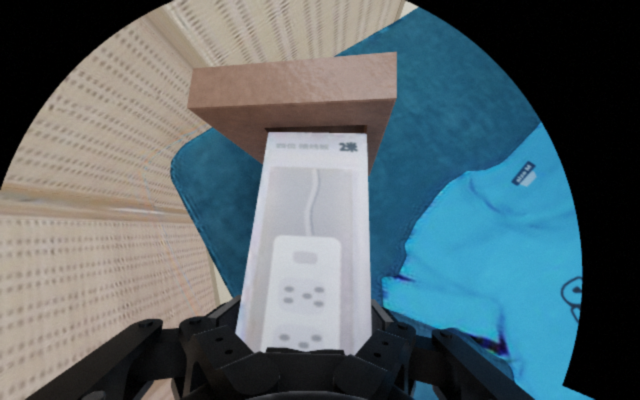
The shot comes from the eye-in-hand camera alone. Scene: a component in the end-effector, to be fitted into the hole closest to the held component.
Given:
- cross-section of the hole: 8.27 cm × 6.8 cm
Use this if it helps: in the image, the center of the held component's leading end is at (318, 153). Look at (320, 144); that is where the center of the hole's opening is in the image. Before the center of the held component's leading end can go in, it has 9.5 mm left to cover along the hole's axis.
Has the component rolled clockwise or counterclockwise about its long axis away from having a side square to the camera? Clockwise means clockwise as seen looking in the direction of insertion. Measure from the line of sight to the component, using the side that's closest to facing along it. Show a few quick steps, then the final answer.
Across its leading end, its midline runs from (277, 152) to (361, 154)
Square to the camera, that would run from (277, 150) to (360, 156)
So it's rolled about 5° counterclockwise
Answer: Counterclockwise
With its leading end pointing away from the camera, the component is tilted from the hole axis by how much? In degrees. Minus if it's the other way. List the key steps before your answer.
If it were straight, the component would be seen about 69° from end-on
It's seen about 58° from end-on
Its rear end leans 69 - 58 = 11° toward the camera, so its leading end points away from the camera
Answer: 11
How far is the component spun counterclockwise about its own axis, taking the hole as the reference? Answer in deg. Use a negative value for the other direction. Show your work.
Across its leading end, its midline runs from (277, 152) to (361, 154)
Matched to the hole, that would run from (279, 154) to (361, 152)
So it's rolled about 5° clockwise
Answer: -5
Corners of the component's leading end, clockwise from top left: (268, 130), (367, 132), (356, 170), (285, 168)
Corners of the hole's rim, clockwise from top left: (263, 127), (367, 124), (362, 157), (288, 157)
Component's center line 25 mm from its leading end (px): (317, 177)
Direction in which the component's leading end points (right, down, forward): [0.06, -0.95, 0.32]
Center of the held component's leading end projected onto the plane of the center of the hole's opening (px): (319, 144)
